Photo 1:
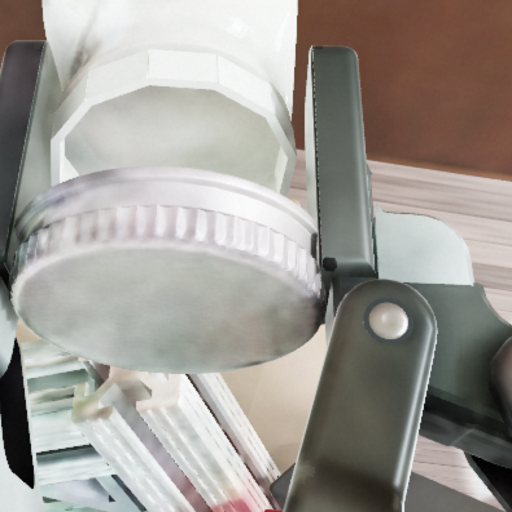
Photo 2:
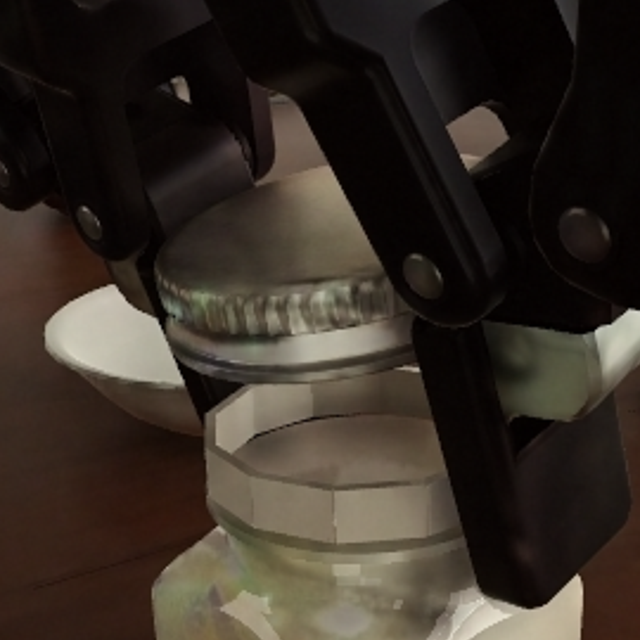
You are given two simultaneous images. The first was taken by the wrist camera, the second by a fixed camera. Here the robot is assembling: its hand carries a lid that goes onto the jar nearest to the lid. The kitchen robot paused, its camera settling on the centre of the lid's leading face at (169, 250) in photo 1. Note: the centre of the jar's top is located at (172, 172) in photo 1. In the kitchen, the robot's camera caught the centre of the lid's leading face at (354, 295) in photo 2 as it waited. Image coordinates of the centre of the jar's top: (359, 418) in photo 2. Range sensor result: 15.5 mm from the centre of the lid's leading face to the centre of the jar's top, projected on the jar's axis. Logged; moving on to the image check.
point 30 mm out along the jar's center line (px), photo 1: (168, 337)
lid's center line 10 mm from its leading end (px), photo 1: (165, 316)
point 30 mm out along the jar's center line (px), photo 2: (352, 170)
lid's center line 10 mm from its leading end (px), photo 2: (337, 214)
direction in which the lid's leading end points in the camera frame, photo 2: [0.21, 0.86, 0.46]
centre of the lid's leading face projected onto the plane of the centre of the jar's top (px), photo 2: (358, 418)
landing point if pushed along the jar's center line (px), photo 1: (171, 172)

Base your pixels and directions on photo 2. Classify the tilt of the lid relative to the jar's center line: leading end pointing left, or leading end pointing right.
right

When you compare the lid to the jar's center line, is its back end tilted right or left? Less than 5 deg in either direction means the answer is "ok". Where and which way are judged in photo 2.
left

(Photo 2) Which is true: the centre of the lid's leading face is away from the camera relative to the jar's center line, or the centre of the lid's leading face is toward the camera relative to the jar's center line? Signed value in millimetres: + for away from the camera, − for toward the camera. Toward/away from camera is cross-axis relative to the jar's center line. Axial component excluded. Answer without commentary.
0.0

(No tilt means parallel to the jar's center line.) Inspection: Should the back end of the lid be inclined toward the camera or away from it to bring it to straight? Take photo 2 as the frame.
The back end should be inclined 6° away from the camera.
